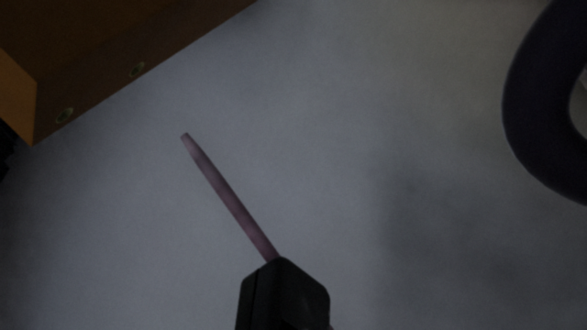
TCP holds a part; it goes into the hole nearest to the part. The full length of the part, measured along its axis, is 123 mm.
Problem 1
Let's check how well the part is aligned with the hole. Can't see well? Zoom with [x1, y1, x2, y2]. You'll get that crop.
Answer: [100, 30, 280, 210]
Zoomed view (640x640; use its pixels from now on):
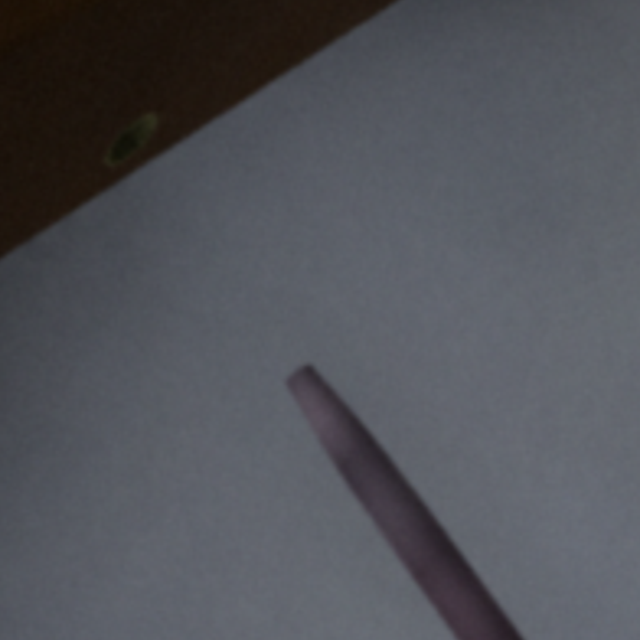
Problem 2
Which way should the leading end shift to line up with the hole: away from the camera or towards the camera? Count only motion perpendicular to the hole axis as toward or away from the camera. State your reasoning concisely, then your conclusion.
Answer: Leading end at (298, 373), hole at (131, 139)
Gap along the axis ≈ 21.9 mm
Pushed straight in, it lands at (105, 188)
Its miss has a component of 16.6 px away from the camera
Scale that way ≈ 4.2 px/mm
Offset = 16.6 / 4.2 = 4.0 mm
Answer: towards
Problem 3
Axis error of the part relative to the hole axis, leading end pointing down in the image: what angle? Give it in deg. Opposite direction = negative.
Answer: -10
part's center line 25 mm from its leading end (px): (478, 623)
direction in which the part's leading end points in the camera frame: [-0.59, -0.81, 0.04]
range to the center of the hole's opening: 17.4 cm
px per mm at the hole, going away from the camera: 4.3
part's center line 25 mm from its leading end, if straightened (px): (520, 586)
